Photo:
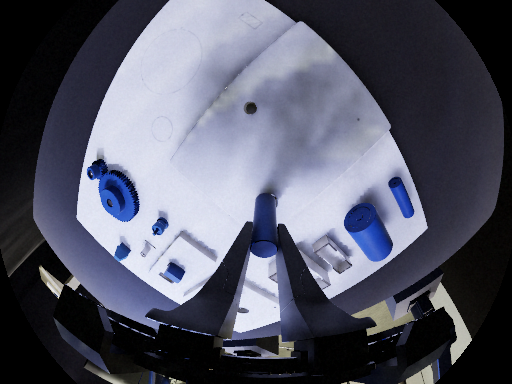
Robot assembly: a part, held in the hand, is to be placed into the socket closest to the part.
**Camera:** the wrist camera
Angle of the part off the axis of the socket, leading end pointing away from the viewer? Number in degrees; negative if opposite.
-6
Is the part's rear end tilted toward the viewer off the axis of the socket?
No
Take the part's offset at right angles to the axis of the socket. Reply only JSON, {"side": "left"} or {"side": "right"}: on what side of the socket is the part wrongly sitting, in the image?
{"side": "left"}
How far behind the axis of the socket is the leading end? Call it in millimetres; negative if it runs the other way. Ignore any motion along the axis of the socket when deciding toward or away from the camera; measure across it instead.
-2.2
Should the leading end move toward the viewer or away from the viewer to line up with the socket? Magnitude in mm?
2.2 mm away
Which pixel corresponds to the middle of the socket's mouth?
[267, 202]
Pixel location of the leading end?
[265, 201]
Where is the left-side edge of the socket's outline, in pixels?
[256, 202]
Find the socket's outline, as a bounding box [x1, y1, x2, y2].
[256, 193, 277, 211]
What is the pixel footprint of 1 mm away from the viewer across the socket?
1.1
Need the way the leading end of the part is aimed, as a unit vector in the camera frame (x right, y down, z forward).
[0.06, -0.52, 0.85]
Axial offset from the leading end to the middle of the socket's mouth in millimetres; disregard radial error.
1.6 mm
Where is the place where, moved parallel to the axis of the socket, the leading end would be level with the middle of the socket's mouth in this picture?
[265, 200]
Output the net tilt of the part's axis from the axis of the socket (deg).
6
